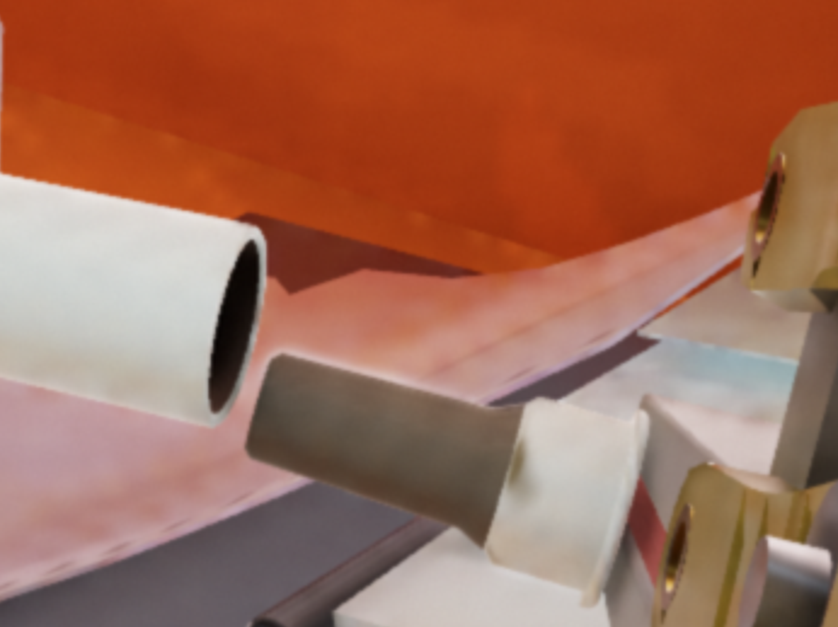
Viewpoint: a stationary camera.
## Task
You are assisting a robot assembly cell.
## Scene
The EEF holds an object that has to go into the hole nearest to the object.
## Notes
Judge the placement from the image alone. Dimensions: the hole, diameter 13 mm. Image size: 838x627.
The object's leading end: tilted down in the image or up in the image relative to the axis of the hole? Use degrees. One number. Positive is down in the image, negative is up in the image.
-4
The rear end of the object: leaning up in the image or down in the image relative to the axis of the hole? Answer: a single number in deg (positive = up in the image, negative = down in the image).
-4
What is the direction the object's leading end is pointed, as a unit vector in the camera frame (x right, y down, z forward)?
[-0.95, -0.28, 0.17]
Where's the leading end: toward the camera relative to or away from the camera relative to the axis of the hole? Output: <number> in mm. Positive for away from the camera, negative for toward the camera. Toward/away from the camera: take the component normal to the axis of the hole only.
+6.7
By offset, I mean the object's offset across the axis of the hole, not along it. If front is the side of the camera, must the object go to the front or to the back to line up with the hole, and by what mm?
To the front, 6.7 mm.
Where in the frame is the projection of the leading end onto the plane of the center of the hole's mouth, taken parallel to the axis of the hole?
(241, 399)
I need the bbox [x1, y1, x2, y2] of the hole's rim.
[208, 239, 262, 414]
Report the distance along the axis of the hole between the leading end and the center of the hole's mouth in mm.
1.3 mm
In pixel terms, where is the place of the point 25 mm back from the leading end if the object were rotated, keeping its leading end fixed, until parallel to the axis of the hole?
(592, 477)
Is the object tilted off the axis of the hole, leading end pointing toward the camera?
yes
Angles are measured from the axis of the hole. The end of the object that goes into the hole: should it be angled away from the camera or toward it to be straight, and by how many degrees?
Away from the camera, 9°
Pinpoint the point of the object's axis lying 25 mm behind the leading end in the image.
(588, 501)
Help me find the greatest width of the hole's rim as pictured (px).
179 px
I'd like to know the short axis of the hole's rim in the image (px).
40 px
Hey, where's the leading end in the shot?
(258, 403)
